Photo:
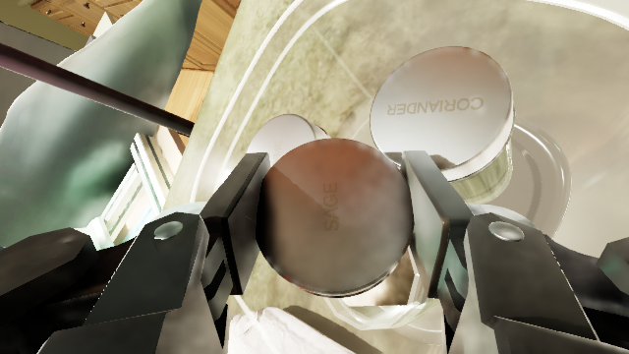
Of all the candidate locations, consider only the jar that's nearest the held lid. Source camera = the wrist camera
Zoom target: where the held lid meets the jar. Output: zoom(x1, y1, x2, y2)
zoom(200, 54, 500, 354)
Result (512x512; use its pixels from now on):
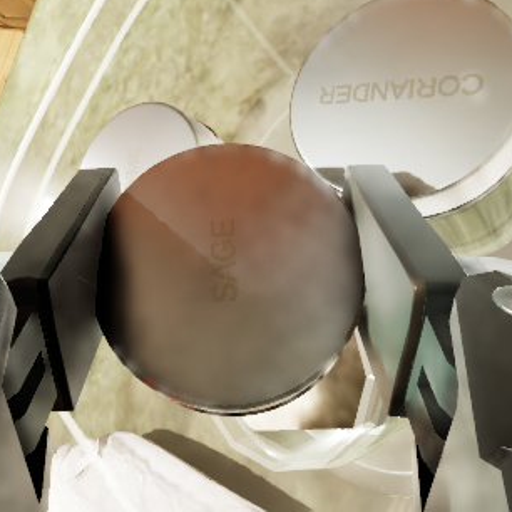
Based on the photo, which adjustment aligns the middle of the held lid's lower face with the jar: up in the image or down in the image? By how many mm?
14.7 mm down
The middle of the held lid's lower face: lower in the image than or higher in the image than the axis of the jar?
Higher
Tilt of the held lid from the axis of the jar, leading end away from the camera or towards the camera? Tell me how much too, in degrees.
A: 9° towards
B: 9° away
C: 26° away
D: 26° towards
C
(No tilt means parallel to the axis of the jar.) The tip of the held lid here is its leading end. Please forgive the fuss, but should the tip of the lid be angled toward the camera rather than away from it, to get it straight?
Yes
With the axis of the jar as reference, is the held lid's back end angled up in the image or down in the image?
Up
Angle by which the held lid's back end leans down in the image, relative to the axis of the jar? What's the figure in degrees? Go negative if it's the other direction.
-10
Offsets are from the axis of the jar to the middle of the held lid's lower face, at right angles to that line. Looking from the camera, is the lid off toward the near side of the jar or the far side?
Far side
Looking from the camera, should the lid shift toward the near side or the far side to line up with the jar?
Near side
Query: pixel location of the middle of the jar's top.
(276, 366)
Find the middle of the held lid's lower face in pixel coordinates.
(229, 284)
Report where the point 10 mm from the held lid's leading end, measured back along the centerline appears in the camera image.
(225, 268)
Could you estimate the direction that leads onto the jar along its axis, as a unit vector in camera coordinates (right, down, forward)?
[0.56, 0.22, 0.80]
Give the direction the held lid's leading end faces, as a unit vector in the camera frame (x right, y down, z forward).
[0.13, 0.40, 0.91]
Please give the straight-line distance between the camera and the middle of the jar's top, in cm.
10.4 cm
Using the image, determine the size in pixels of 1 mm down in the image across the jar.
5.3
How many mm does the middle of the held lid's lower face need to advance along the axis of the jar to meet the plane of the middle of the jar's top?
15.5 mm
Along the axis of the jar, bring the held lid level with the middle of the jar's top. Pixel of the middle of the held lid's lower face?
(266, 291)
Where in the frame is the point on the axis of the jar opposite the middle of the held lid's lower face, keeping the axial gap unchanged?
(237, 369)
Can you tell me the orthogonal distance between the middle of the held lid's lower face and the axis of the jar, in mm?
14.9
